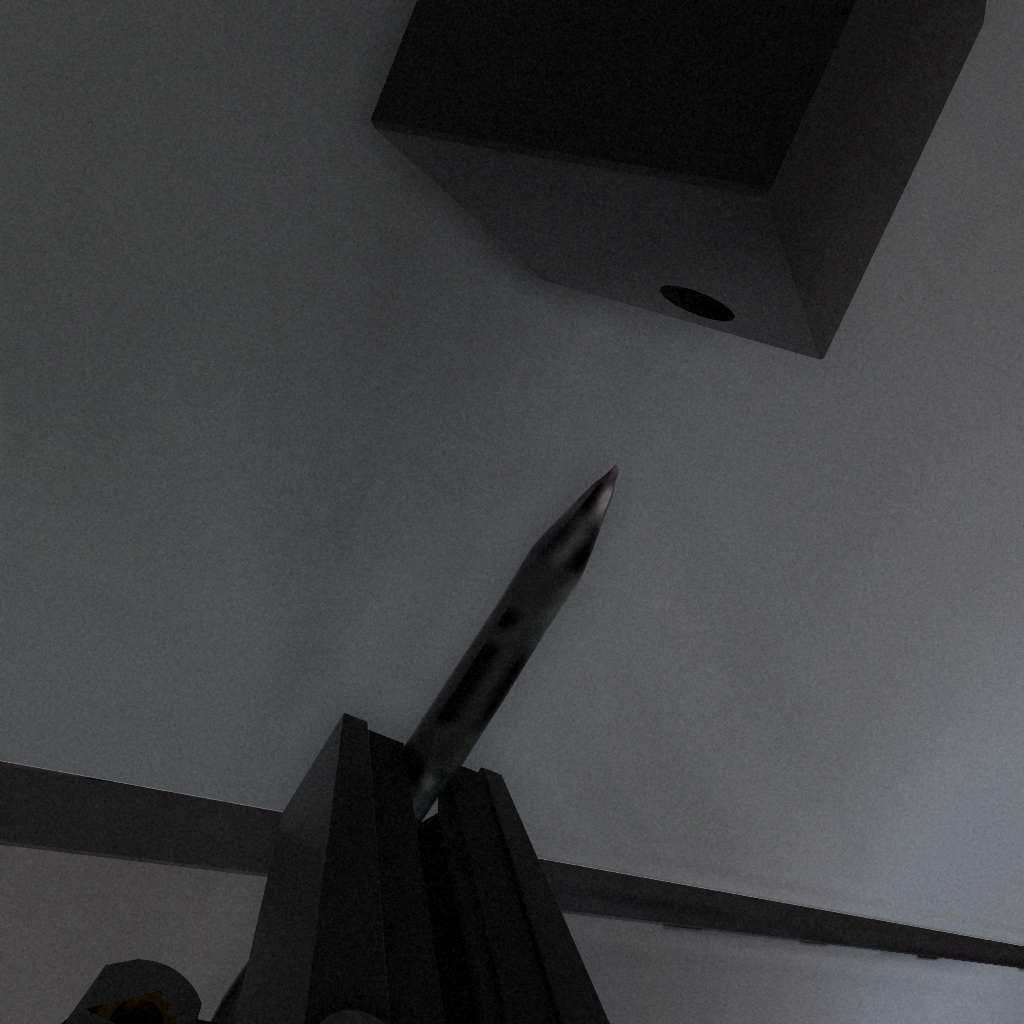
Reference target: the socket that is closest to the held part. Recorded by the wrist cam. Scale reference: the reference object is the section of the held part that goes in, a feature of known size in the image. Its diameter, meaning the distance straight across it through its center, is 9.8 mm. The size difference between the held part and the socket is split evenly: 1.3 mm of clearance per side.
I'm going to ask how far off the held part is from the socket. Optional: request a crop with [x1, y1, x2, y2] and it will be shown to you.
[340, 180, 880, 720]
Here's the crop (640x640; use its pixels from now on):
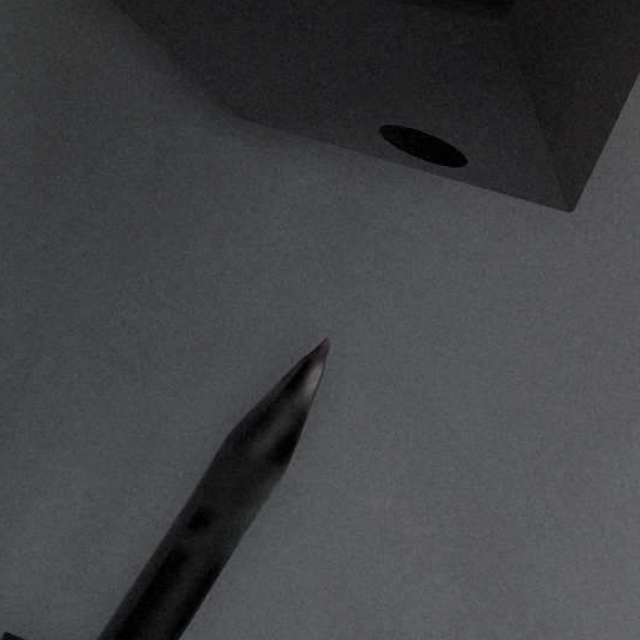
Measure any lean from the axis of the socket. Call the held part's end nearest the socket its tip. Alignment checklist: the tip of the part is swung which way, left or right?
right
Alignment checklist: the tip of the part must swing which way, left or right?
left
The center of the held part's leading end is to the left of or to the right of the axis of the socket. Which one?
left
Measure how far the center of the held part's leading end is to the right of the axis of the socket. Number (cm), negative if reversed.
-0.07
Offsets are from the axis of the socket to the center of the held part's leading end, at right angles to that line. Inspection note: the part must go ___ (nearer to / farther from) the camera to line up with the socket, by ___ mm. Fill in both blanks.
Nearer to, 3.0 mm
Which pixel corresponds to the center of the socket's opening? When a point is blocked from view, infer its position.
(422, 146)
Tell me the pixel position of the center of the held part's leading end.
(329, 339)
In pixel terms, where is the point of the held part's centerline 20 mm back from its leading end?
(252, 458)
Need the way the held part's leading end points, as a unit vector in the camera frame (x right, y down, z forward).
[0.53, -0.84, -0.12]
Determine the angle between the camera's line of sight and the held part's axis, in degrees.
89
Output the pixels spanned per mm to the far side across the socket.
2.1
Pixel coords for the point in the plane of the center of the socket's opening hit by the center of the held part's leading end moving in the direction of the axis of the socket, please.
(415, 150)
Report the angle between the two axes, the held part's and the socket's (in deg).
9
